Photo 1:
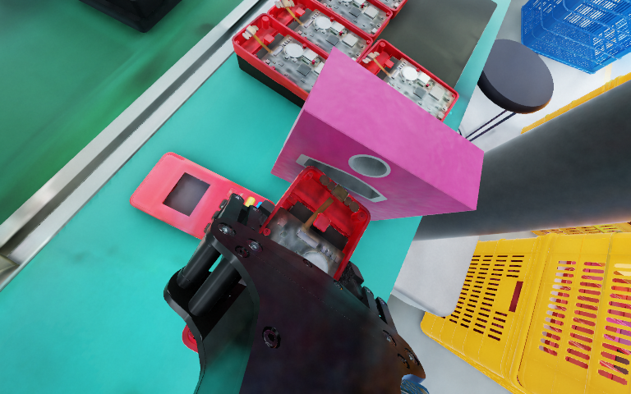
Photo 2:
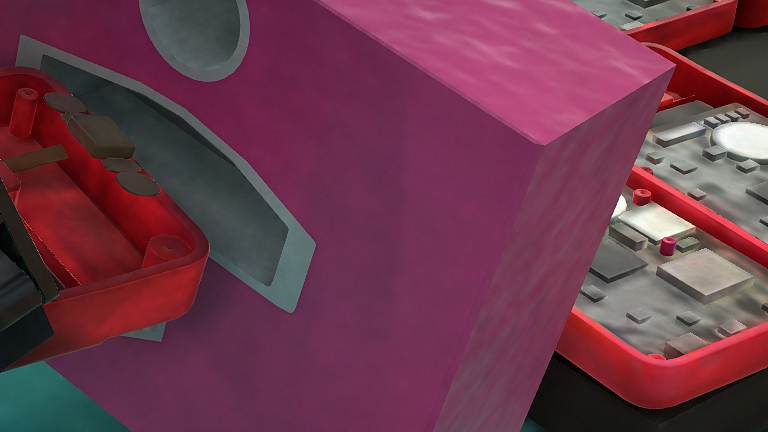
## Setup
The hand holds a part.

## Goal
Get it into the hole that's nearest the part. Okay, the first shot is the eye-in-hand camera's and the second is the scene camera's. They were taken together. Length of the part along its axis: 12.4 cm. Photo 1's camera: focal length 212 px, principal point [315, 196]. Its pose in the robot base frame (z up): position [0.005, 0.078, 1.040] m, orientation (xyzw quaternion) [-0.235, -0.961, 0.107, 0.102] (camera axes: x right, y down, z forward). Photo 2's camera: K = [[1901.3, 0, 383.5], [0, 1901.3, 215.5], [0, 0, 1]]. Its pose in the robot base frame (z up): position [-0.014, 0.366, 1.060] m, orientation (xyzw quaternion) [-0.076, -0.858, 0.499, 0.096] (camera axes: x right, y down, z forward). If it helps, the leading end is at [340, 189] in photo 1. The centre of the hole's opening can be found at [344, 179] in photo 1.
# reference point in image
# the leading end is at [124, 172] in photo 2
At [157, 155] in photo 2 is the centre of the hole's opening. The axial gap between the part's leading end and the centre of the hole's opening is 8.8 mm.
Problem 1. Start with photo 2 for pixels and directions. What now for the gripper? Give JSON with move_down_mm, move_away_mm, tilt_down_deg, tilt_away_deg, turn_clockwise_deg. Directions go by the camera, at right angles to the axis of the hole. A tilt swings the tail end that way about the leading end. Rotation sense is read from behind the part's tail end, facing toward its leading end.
{"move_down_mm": -0.2, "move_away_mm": -0.4, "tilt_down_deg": 11, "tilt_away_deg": -7, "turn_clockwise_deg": 0}
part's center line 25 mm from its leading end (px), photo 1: [323, 216]
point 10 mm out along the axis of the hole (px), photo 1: [340, 191]
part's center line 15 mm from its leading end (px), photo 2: [55, 187]
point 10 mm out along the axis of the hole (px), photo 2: [121, 173]
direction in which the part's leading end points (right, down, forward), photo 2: [0.73, -0.19, 0.65]
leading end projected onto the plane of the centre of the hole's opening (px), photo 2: [156, 156]
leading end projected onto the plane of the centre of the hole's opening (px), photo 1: [343, 179]
